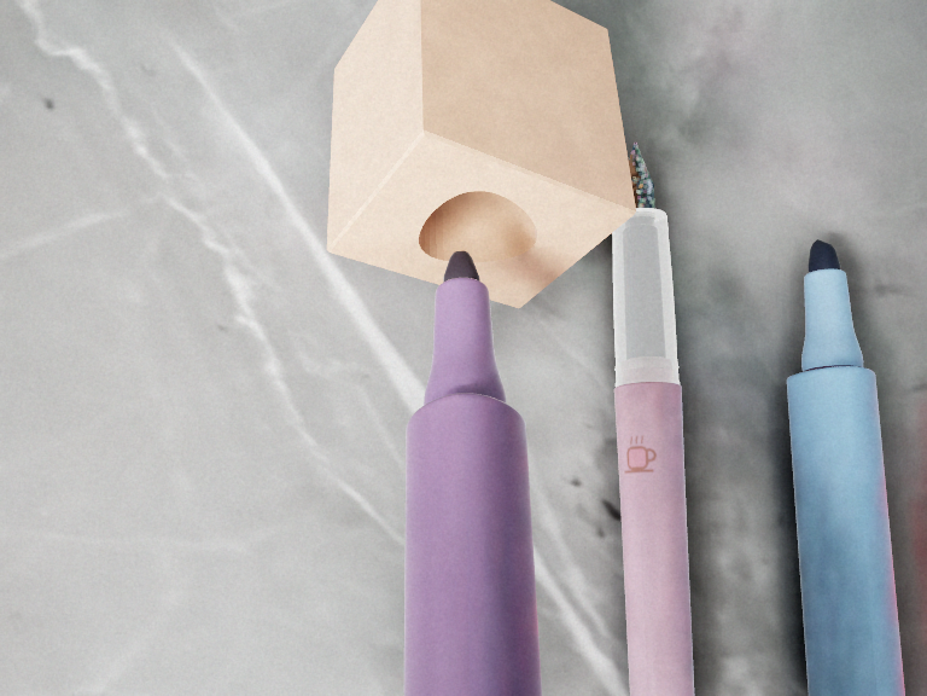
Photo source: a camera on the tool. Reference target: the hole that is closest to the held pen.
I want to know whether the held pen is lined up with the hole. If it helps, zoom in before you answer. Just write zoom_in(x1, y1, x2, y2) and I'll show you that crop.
zoom_in(210, 80, 750, 620)
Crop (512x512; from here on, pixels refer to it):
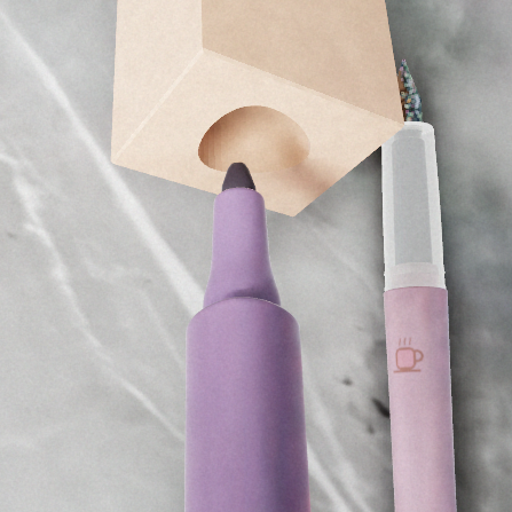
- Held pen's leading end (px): [238, 160]
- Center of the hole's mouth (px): [253, 143]
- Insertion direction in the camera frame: [-0.04, -0.88, 0.48]
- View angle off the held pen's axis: 55°
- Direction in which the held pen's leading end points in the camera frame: [-0.02, -0.88, 0.48]
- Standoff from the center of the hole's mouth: 5.7 mm
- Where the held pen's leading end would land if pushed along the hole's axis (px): [237, 130]
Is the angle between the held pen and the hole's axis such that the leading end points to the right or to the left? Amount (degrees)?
Right, 1°
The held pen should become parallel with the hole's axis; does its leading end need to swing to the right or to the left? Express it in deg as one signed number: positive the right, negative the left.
-1
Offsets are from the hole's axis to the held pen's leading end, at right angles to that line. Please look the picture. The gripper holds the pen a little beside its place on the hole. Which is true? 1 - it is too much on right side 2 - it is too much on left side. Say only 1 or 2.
2
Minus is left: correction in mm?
2.5 mm
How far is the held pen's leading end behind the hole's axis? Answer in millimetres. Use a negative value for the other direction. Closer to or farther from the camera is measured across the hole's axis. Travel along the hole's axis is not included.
-3.8
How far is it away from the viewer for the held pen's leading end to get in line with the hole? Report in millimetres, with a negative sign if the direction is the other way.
3.8
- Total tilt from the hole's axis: 1°
